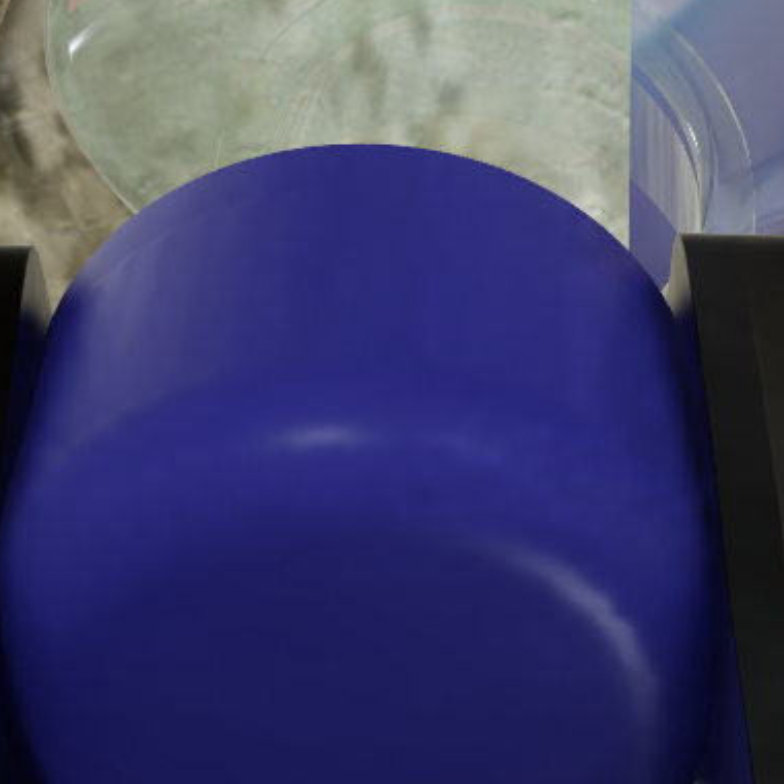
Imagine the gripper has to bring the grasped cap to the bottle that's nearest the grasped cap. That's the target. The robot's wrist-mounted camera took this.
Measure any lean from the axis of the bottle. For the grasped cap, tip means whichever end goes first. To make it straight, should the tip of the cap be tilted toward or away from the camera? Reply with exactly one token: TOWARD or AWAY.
AWAY
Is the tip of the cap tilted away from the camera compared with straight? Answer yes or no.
no
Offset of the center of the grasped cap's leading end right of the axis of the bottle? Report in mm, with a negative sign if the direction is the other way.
-3.8
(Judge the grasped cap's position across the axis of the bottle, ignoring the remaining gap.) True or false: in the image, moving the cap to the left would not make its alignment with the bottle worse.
False
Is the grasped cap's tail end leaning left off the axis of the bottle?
No
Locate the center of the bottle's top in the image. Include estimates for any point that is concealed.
(461, 342)
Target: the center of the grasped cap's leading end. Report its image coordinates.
(366, 429)
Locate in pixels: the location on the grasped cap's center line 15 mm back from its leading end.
(359, 652)
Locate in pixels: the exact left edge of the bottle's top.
(218, 295)
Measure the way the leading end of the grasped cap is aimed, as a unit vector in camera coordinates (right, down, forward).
[-0.01, -0.59, 0.81]
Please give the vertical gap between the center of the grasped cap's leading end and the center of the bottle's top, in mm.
9.4
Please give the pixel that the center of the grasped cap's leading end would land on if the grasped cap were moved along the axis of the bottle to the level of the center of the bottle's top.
(389, 331)
